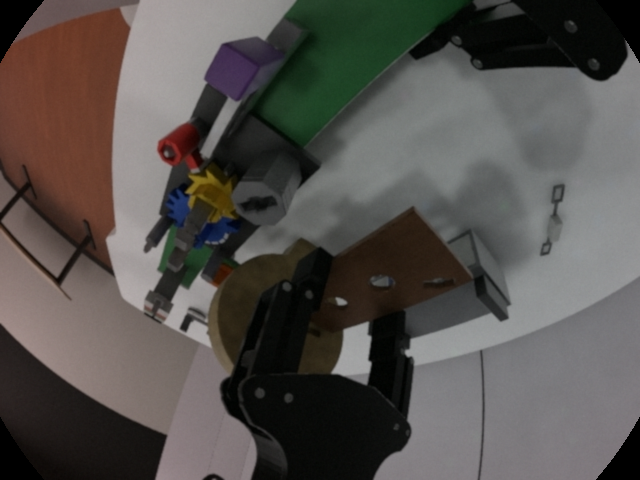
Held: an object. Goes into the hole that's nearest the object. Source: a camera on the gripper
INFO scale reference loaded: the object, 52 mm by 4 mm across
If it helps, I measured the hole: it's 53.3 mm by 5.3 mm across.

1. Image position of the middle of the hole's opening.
(289, 320)
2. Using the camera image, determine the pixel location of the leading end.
(303, 315)
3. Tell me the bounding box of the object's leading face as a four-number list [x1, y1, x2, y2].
[270, 293, 332, 333]
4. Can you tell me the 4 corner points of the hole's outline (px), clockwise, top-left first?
(256, 300), (321, 331), (319, 338), (254, 307)
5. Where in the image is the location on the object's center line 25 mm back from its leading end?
(327, 305)
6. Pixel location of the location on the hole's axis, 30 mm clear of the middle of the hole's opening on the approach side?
(316, 310)
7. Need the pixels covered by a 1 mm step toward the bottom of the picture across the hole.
1.5
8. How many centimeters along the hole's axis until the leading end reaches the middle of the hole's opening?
0.68 cm
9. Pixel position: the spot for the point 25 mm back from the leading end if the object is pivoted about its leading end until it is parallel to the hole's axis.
(327, 306)
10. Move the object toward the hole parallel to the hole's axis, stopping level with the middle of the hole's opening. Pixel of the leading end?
(298, 317)
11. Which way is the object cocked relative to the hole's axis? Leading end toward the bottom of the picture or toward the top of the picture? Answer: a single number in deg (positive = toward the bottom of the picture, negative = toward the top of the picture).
1.2
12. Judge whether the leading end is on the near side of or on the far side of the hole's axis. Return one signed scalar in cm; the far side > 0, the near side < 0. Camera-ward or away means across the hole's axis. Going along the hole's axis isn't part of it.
0.76
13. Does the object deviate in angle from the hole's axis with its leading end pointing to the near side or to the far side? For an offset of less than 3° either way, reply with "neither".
neither
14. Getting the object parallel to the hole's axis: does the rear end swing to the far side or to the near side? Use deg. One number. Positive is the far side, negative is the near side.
-1.3
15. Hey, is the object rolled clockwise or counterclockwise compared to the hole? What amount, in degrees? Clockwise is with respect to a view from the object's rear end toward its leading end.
clockwise, 4.0°
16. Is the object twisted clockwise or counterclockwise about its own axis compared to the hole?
clockwise
